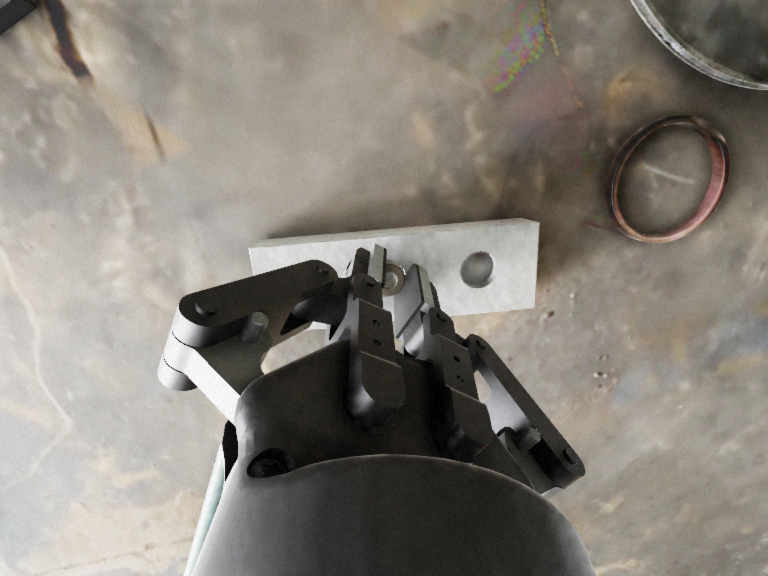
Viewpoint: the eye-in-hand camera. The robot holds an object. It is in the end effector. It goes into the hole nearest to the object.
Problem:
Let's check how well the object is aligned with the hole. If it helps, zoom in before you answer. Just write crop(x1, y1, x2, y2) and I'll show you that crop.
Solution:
crop(340, 230, 440, 330)
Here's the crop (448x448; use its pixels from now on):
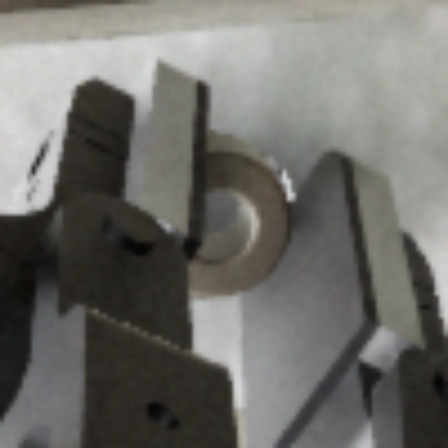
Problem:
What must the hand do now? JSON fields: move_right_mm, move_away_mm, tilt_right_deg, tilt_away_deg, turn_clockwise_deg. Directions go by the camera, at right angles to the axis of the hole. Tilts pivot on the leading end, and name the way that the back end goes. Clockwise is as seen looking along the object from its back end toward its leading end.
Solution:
{"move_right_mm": -0.2, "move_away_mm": 2.9, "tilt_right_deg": -2, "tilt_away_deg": -1, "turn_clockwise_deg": 0}
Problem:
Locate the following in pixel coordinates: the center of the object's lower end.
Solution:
(205, 201)
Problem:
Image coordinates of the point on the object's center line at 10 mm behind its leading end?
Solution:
(216, 225)
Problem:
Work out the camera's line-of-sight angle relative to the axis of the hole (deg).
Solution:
16.5°
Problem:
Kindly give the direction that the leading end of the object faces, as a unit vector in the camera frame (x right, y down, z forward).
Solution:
[-0.12, -0.30, 0.95]
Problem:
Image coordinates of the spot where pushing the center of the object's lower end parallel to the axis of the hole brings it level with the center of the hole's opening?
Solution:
(203, 194)
